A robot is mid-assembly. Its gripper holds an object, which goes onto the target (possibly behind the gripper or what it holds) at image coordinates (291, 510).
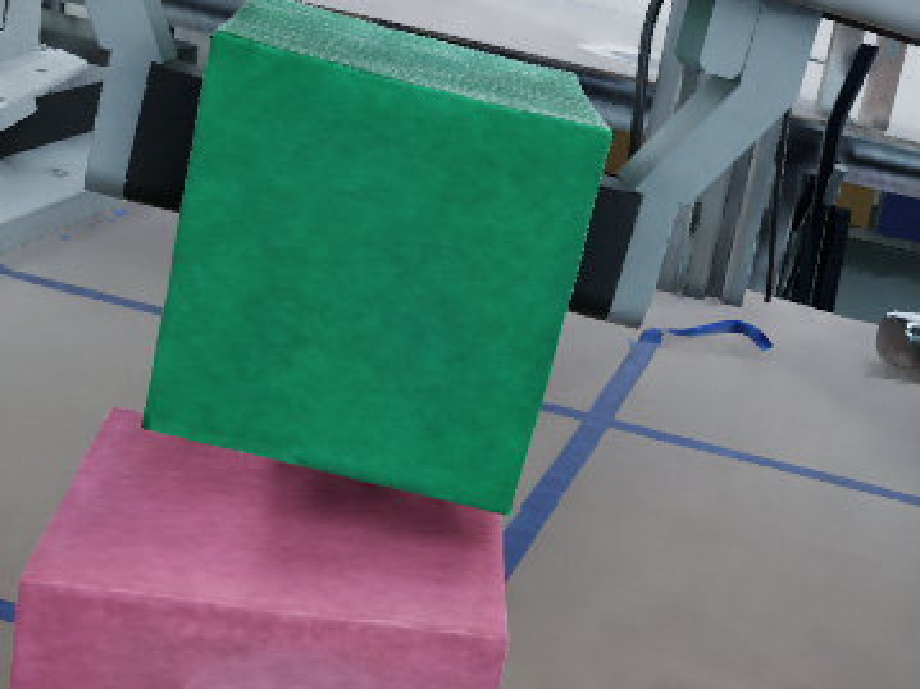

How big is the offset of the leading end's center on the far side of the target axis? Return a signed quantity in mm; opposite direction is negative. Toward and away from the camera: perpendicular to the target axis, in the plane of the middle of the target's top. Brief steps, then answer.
Leading end at (338, 406), target at (291, 510)
Gap along the axis ≈ 12.0 mm
Pushed straight on, it lands at (326, 486)
Its miss has a component of 28.6 px away from the camera
Scale that way ≈ 2.83 px/mm
Offset = 28.6 / 2.83 = 10.1 mm
=> 10.1
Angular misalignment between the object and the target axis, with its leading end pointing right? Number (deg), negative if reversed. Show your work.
Leading end at (338, 406)
50 mm back along its center line: (433, 51)
If it were straight, that would be at (393, 42)
The difference has a component of 41.8 px right
At about 7.9 px/mm, that's 41.8 / 7.9 = 5.3 mm
Its back end leans asin(5.3 / 50) = 6° that way, so its leading end points left
=> -6
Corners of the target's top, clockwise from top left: (108, 402), (502, 462), (512, 640), (16, 573)
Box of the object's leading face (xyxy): [139, 310, 512, 517]
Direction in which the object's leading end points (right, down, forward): [-0.30, 0.91, 0.30]
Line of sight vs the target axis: 67°
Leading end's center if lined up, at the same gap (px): (303, 427)
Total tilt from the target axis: 6°
